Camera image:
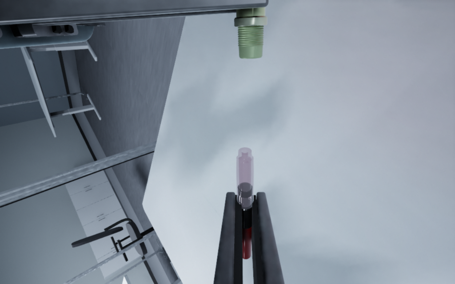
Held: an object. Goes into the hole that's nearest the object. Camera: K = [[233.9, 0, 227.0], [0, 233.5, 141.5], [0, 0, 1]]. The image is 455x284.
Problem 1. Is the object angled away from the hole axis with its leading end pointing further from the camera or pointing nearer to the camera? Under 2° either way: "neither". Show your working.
Leading end at (244, 151)
50 mm back along its center line: (245, 230)
If it were straight, that would be at (246, 240)
The difference has a component of 8.9 px further from the camera
At about 1.57 px/mm, that's 8.9 / 1.57 = 5.7 mm
Its rear end leans asin(5.7 / 50) = 7° that way, so its leading end points nearer to the camera
Answer: nearer

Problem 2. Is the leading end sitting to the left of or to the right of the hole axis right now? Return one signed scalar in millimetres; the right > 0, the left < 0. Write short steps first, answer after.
Leading end at (244, 151), hole at (250, 57)
Gap along the axis ≈ 34.9 mm
Pushed straight in, it lands at (243, 60)
Its miss has a component of 7.0 px to the left
Scale that way ≈ 2.87 px/mm
Offset = 7.0 / 2.87 = 2.4 mm
Answer: -2.4

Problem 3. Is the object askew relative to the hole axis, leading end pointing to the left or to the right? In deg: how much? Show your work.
Leading end at (244, 151)
50 mm back along its center line: (245, 230)
If it were straight, that would be at (246, 240)
The difference has a component of 0.7 px to the left
At about 1.98 px/mm, that's 0.7 / 1.98 = 0.4 mm
Its rear end leans asin(0.4 / 50) = 0° that way
Answer: 0°
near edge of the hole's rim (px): (250, 58)
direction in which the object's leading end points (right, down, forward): [-0.05, -0.84, -0.53]
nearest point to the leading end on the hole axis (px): (250, 143)
